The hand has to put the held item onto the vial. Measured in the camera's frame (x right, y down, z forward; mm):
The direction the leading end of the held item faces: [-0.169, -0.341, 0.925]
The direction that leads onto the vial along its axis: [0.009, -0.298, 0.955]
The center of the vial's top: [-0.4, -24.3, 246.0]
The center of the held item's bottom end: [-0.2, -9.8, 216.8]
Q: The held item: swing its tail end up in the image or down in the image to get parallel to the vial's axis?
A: Up
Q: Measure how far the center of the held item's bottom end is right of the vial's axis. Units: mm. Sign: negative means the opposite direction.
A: 0
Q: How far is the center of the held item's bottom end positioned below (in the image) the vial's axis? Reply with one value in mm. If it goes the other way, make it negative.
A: 5
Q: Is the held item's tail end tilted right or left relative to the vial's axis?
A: Right
